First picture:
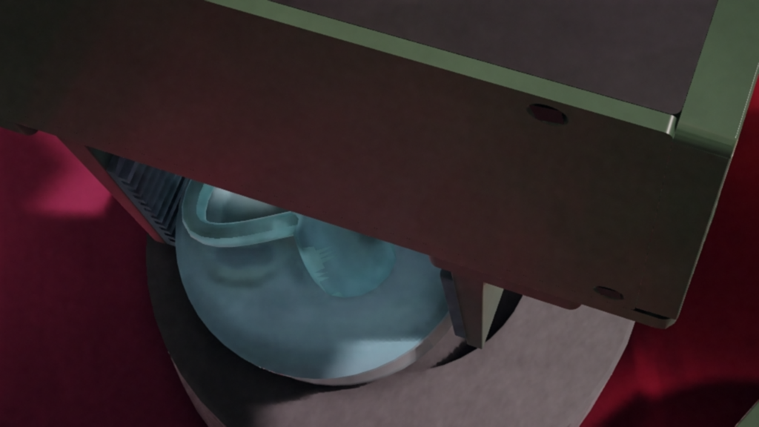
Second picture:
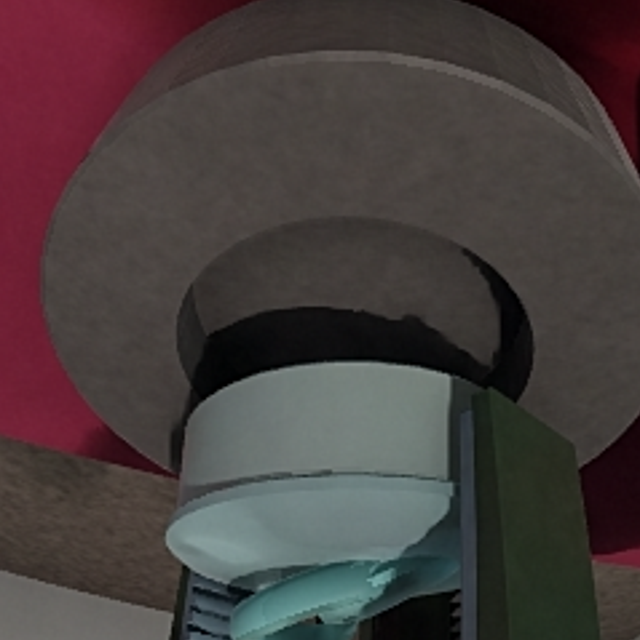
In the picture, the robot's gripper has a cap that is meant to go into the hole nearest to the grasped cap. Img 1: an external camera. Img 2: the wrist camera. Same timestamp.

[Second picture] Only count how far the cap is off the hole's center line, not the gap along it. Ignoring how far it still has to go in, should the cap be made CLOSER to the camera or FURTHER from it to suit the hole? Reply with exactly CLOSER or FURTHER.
CLOSER

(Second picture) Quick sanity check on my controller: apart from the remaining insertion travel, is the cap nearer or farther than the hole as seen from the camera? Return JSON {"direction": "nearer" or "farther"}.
{"direction": "farther"}

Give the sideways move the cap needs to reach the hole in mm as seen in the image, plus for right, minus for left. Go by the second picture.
-1.0 mm

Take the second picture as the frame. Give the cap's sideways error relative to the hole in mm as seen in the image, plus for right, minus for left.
+1.0 mm

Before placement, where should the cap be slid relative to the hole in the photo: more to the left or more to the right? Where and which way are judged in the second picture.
It should be slid more to the left.

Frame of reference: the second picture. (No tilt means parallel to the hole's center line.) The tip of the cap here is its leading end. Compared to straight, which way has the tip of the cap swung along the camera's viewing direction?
Toward the camera

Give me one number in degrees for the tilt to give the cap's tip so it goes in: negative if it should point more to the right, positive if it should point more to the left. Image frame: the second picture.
-4°

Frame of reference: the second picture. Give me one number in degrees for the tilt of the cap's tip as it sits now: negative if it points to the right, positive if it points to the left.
+4°
